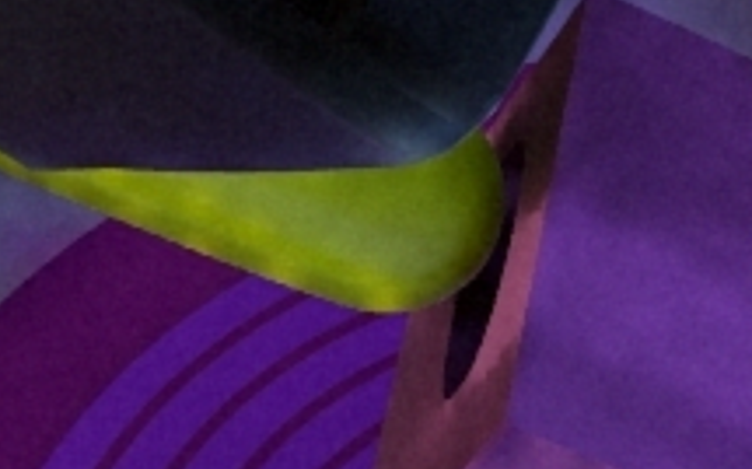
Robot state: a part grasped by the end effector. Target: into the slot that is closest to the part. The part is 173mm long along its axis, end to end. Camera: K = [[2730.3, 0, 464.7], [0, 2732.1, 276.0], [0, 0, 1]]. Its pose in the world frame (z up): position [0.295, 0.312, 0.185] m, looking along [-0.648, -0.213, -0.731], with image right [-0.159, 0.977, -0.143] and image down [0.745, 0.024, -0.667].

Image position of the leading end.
(500, 229)

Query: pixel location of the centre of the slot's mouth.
(484, 266)

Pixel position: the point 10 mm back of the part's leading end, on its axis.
(383, 189)

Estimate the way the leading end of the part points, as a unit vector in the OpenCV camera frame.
[0.94, 0.32, 0.12]

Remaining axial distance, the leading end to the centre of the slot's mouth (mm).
0.2 mm

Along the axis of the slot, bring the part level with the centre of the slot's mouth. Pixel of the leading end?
(502, 230)

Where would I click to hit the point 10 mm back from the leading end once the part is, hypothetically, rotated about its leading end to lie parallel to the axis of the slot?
(387, 181)

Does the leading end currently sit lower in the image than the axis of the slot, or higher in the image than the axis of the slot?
Higher

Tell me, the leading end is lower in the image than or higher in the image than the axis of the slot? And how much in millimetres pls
3.3 mm higher

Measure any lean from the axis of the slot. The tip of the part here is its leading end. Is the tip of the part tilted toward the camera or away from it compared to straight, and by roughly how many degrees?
Toward the camera, 6°

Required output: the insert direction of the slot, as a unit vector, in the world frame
[0.00, 0.84, -0.54]

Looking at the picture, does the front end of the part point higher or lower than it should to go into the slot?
higher

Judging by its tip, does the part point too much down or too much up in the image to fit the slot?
up

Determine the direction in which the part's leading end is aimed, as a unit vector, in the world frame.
[0.02, 0.90, -0.43]
